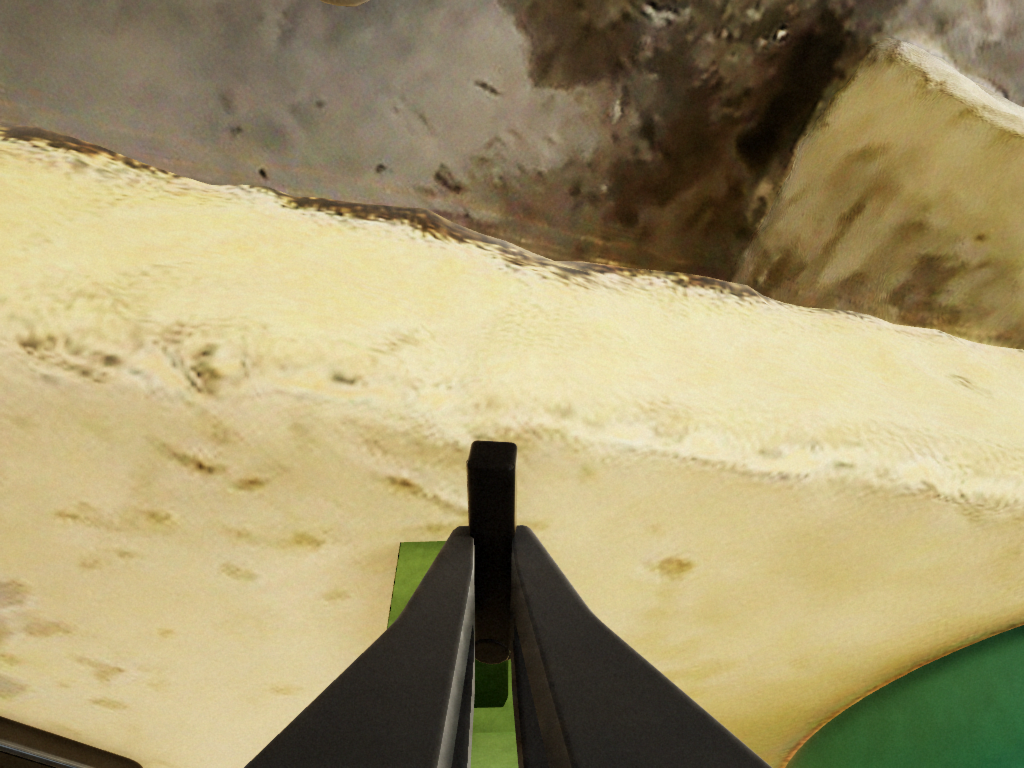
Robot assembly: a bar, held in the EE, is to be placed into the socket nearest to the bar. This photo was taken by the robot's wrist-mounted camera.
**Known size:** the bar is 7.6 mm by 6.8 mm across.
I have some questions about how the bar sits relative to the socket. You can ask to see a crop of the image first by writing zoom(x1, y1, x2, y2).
zoom(370, 488, 650, 768)
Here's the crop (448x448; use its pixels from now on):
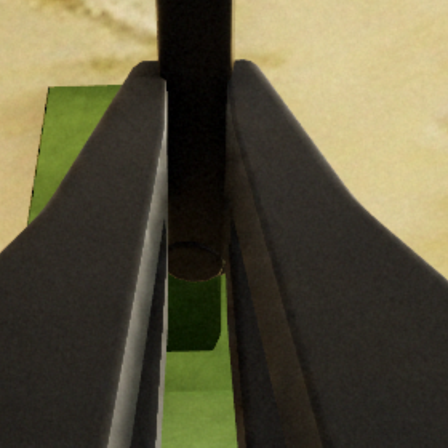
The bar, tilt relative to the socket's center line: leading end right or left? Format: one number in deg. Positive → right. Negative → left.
-4
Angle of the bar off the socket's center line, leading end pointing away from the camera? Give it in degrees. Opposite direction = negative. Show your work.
If it were straight, the bar would be seen about 29° from end-on
It's seen about 35° from end-on
Its rear end leans 35 - 29 = 6° away from the camera, so its leading end points toward the camera
Answer: -6
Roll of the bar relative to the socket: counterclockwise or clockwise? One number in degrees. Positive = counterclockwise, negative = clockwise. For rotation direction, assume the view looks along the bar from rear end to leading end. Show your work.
Across its leading end, its midline runs from (169, 254) to (229, 259)
Matched to the socket, that would run from (168, 257) to (229, 257)
So it's rolled about 5° clockwise
Answer: -5
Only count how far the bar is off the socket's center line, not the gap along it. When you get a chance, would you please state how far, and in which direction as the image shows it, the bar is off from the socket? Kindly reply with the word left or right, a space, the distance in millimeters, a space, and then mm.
right 4.1 mm
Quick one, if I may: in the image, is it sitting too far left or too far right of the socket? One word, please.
right
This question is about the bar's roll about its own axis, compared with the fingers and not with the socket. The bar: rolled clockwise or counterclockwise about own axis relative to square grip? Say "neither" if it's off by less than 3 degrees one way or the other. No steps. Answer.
clockwise
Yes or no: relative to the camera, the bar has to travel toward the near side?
No
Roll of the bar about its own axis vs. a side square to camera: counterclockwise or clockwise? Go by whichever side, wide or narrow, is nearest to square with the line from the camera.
clockwise
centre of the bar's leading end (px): (199, 257)
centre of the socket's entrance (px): (172, 305)
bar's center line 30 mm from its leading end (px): (197, 71)
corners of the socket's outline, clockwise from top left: (126, 262), (221, 260), (220, 350), (119, 352)
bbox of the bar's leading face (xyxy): [166, 230, 231, 285]
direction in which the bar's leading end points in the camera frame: [-0.01, 0.83, 0.56]
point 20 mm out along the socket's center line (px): (157, 219)
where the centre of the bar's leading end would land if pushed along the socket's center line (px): (208, 322)
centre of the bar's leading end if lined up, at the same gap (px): (160, 239)
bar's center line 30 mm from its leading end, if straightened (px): (178, 98)
